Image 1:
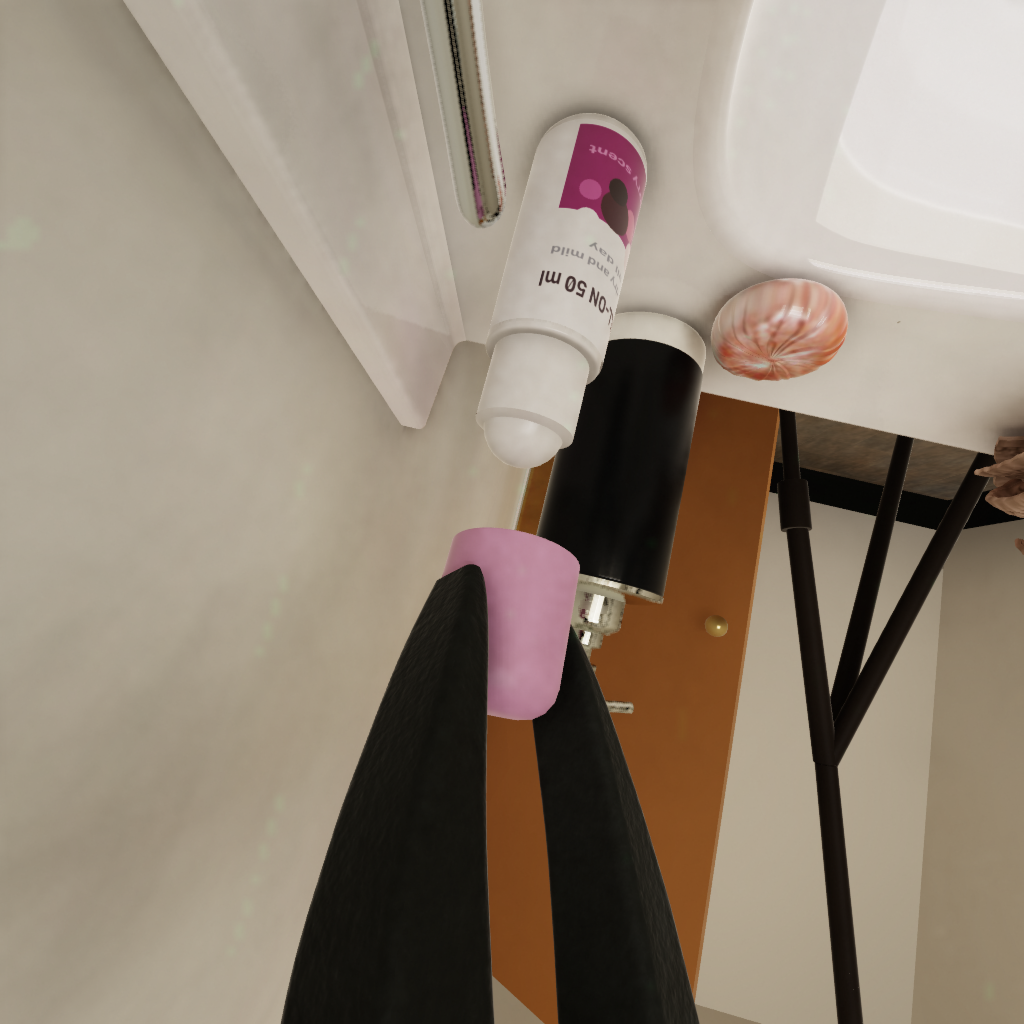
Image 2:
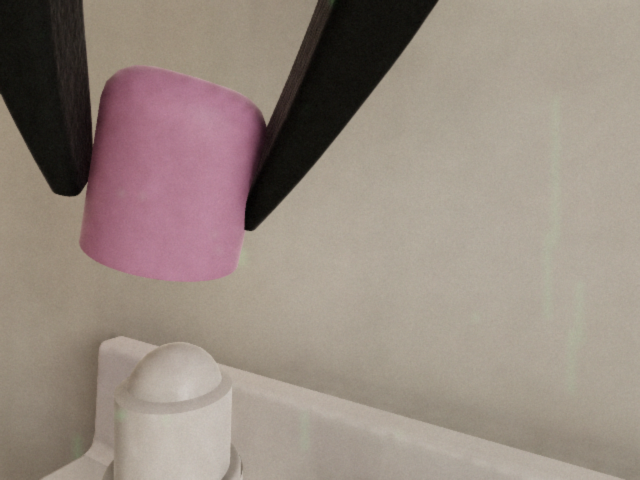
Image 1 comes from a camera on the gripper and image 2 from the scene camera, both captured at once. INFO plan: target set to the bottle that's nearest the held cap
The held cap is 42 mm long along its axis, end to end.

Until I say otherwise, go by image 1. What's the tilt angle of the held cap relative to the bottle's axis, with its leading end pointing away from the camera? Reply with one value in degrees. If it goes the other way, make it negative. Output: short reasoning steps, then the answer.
If it were straight, the held cap would be seen about 85° from end-on
It's seen about 69° from end-on
Its back end leans 85 - 69 = 16° nearer to the camera, so its leading end points further from the camera
Answer: +16
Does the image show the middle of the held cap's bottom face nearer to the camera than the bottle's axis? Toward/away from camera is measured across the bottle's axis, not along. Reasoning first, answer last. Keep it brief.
Image 1: leading end at [515, 556], bottle at [515, 465]
Image 2: leading end at [164, 251], bottle at [176, 345]
Let g be the gap along the axis, d the offset away from image 1's camera, and s the offset to the right in image 1
s ≈ 6.5 mm
In image 1 it looks 24.9 mm out along the axis: 0.96 g + 0.28 d - 0.01 s = 24.9
In image 2 it looks -3.1 mm across the axis (right is positive): -0.65 d - 0.76 s = -3.1
Solving: g = 26.8 mm, d = -2.8 mm
Answer: Yes
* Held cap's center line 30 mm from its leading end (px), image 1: [491, 663]
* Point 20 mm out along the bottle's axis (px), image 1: [498, 529]
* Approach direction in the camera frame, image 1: [0.24, -0.95, 0.18]
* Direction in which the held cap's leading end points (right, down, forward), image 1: [0.21, -0.88, 0.43]
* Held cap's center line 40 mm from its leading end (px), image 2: [195, 86]
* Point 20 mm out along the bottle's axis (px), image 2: [177, 272]
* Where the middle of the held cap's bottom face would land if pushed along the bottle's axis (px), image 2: [162, 355]
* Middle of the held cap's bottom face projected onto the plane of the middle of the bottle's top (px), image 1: [536, 468]
